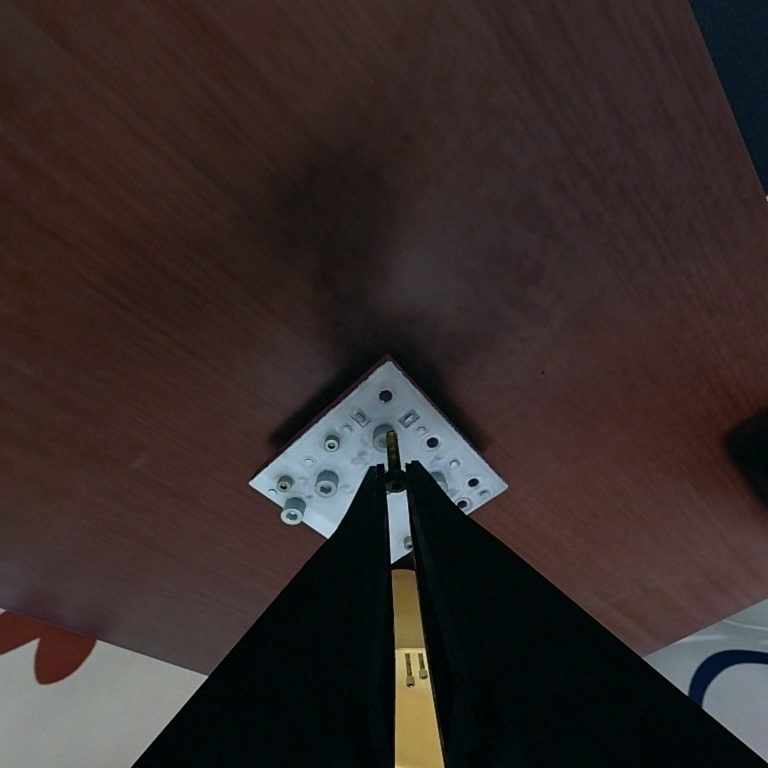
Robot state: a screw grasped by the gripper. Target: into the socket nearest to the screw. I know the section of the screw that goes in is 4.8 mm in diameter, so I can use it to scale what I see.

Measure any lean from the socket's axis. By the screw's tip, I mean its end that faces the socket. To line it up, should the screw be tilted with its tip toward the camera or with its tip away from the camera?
Tilt it 14.1° with its tip away from the camera.
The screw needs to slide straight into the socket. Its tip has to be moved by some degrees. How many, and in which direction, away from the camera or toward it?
14.1 degrees, away from the camera.
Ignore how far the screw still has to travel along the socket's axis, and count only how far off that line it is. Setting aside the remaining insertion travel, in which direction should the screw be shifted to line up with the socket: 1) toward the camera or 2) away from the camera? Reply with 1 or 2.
1
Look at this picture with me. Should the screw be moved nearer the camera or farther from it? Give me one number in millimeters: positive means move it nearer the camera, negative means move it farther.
+3.3 mm
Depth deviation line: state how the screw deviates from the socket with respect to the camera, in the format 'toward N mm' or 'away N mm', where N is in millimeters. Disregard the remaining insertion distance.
away 3.3 mm
